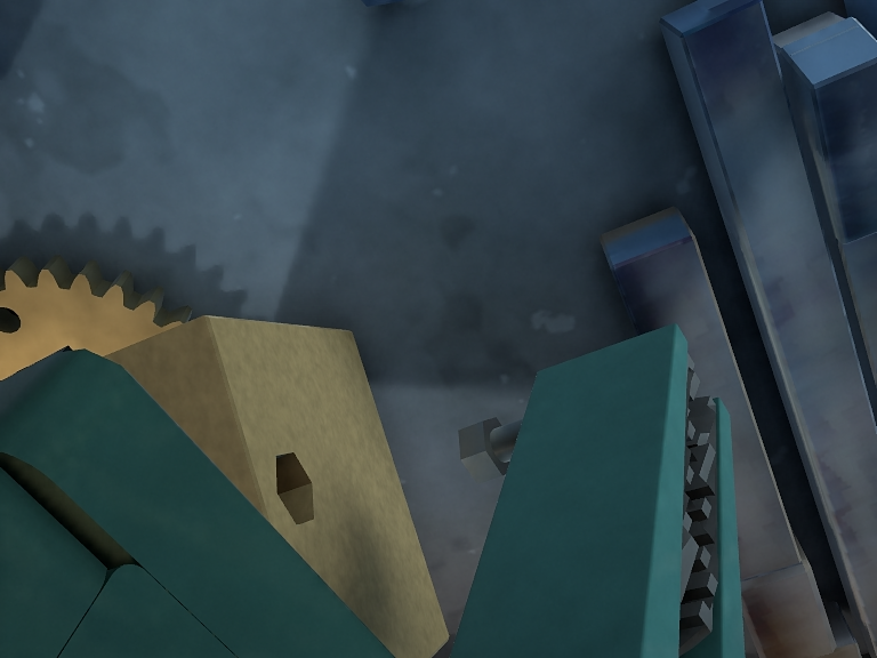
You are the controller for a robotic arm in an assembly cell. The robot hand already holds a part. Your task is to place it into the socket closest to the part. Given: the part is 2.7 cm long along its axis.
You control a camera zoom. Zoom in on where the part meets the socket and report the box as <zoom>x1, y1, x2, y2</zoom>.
<zoom>220, 260, 610, 650</zoom>
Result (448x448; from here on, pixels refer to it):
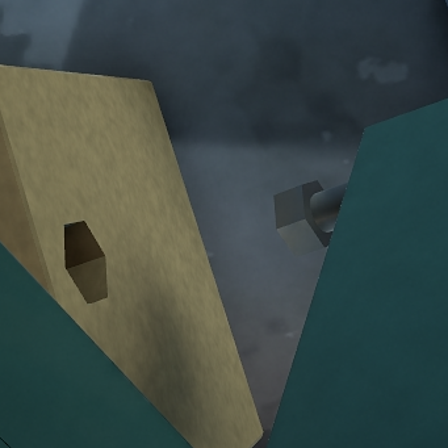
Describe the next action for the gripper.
Swing the part's back end 12 degrees away from the viewer, pivoting on its leading end. Move the part 4 mm toward the top of the picture and 14 mm toward the viewer. Then guide it straight in.
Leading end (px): (292, 223)
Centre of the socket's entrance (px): (86, 261)
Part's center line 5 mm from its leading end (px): (320, 213)
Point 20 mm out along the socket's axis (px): (209, 219)
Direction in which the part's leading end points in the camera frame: [-0.82, 0.37, 0.44]
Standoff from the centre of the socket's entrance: 27 mm
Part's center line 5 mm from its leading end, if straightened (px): (323, 213)
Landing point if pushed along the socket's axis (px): (133, 275)
